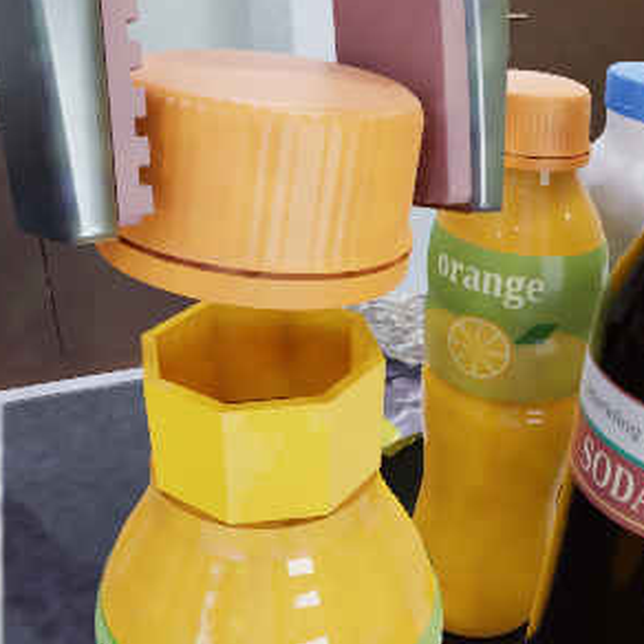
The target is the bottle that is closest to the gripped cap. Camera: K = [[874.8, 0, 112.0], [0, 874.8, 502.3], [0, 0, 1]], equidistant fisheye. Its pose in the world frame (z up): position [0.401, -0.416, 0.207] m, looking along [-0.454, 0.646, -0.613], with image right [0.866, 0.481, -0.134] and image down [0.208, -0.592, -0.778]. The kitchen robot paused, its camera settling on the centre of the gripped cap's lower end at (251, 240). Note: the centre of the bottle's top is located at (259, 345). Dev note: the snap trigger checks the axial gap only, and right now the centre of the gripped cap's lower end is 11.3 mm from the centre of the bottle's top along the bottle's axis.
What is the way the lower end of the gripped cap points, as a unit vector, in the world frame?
[-0.14, -0.07, -0.99]
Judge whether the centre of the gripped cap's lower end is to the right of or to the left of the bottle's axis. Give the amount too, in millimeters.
0 mm
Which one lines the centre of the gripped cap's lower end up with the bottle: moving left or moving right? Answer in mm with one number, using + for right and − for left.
0
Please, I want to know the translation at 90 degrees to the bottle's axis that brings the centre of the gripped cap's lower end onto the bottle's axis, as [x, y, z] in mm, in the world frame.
[0.8, -1.7, 0.0]
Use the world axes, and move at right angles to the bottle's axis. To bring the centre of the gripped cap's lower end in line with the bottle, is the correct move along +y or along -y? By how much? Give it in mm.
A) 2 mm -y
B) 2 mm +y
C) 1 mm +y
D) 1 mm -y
A
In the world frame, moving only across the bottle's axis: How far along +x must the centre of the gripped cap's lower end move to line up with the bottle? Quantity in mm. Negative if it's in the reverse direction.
1
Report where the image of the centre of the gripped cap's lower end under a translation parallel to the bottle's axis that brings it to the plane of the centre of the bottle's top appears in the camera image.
(257, 337)
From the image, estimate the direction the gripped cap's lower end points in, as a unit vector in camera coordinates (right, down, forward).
[-0.02, 0.78, 0.63]
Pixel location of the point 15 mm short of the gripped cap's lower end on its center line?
(264, 97)
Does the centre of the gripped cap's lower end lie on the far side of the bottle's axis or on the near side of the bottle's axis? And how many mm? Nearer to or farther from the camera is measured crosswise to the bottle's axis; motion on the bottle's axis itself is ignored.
far side, 2 mm
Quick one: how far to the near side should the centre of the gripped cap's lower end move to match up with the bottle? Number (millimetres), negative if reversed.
2
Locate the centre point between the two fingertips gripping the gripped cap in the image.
(264, 192)
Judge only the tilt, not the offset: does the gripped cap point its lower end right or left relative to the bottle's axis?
left
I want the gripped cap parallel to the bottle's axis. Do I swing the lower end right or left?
right
